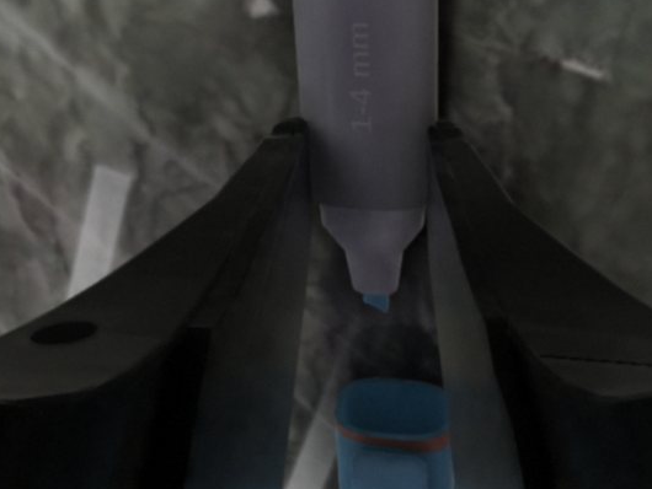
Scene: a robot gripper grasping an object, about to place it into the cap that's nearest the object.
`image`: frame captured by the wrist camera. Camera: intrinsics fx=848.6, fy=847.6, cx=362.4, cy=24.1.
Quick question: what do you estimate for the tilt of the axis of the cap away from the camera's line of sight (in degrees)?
46 deg
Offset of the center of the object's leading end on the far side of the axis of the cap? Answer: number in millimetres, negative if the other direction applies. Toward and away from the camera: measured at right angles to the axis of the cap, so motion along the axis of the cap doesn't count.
+3
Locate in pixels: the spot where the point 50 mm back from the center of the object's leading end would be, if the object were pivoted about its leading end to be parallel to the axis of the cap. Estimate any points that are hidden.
(372, 67)
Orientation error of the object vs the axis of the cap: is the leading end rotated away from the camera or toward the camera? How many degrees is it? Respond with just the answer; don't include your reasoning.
Away, 3 deg
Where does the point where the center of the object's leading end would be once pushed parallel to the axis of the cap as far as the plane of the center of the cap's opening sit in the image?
(384, 395)
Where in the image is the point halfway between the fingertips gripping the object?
(368, 97)
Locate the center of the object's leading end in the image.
(381, 309)
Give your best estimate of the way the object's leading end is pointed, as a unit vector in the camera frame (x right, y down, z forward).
[0.03, 0.92, 0.39]
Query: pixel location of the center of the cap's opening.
(394, 407)
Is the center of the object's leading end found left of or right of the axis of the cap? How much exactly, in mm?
Left, 2 mm
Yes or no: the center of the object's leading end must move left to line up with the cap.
No
